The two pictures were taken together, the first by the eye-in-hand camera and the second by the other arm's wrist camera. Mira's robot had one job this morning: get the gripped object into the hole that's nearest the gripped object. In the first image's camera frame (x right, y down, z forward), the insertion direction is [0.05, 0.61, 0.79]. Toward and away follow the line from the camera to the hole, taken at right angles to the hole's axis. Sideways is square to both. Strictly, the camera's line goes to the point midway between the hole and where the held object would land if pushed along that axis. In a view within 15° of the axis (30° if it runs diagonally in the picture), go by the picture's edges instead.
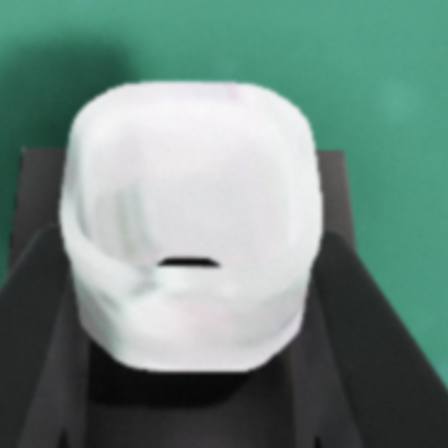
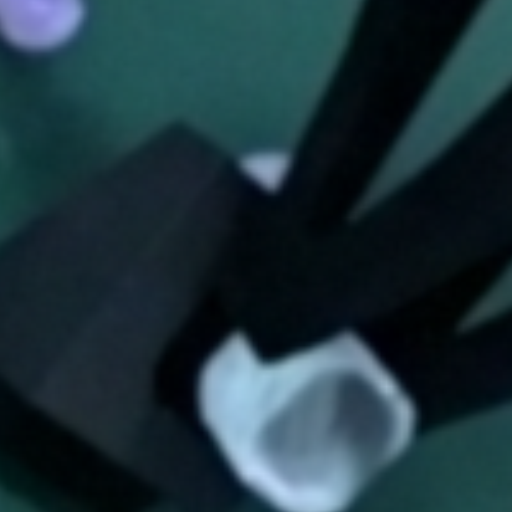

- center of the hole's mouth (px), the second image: (233, 362)
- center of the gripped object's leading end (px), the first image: (189, 288)
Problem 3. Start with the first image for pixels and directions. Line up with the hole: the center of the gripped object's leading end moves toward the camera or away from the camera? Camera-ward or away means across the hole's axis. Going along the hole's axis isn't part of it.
away
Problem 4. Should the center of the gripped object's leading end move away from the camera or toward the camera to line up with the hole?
away
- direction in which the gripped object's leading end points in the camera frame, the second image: [-0.52, -0.58, 0.63]
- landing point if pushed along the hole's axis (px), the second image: (230, 332)
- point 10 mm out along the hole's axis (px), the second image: (272, 394)
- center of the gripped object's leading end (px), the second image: (272, 366)
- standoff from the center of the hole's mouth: 10.9 mm
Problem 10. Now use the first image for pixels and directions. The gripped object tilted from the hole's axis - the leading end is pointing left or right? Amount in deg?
left, 0.3°
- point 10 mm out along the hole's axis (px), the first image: (152, 263)
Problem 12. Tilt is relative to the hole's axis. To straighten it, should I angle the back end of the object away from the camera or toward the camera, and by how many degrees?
Toward the camera, 9.7 degrees
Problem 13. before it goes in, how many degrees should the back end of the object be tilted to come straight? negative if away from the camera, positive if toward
+9.7°
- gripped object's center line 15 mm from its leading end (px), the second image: (321, 432)
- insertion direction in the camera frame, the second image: [-0.63, -0.45, 0.63]
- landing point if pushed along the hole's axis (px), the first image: (188, 332)
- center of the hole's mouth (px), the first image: (155, 305)
